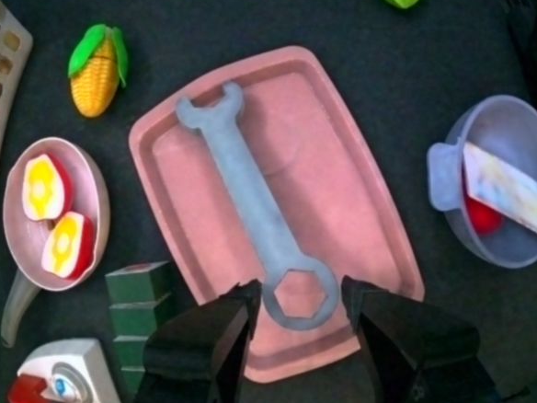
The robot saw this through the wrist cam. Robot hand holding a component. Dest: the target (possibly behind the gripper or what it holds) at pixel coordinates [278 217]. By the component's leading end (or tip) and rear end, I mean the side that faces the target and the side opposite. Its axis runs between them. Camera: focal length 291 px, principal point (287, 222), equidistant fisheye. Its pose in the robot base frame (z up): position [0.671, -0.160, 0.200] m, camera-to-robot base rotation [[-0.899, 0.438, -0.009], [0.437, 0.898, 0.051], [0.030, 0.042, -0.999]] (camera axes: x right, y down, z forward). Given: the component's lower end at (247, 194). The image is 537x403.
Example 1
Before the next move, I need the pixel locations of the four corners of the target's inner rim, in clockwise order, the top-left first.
(132, 135), (305, 50), (423, 298), (254, 380)

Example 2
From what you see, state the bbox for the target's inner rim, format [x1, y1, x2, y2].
[132, 50, 423, 380]

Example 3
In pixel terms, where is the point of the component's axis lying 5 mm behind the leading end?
(246, 190)

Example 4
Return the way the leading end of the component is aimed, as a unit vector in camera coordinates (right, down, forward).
[-0.04, 0.29, 0.96]

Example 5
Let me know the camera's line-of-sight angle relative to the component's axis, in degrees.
23.1

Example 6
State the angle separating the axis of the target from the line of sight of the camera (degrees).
1.3

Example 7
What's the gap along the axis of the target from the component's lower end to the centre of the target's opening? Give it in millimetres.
Unclear when looking along the axis: probably 18 to 37 mm. A look from the side would help.

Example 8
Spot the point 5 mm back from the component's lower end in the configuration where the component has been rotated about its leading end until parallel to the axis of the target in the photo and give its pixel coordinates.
(246, 193)

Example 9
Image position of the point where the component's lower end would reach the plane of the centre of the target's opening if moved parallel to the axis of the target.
(251, 196)

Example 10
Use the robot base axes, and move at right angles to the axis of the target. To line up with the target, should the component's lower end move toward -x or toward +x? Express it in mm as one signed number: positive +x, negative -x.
-9.8

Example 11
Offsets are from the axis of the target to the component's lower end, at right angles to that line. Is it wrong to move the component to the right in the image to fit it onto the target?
No

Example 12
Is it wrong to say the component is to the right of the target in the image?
Yes

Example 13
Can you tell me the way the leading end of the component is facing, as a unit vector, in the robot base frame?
[0.16, 0.29, -0.94]

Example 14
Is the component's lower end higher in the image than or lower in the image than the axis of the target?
higher

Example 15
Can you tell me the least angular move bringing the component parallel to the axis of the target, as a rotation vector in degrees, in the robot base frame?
[-17, 9, 0]

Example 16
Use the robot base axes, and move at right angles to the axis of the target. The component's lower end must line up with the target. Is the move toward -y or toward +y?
+y

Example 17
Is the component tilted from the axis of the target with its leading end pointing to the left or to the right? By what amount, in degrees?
0.8° left

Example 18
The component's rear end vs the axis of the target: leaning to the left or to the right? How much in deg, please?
0.8° right

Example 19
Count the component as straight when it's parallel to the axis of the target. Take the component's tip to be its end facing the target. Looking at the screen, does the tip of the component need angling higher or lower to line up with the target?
Higher

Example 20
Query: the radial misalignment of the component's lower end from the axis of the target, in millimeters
22.1
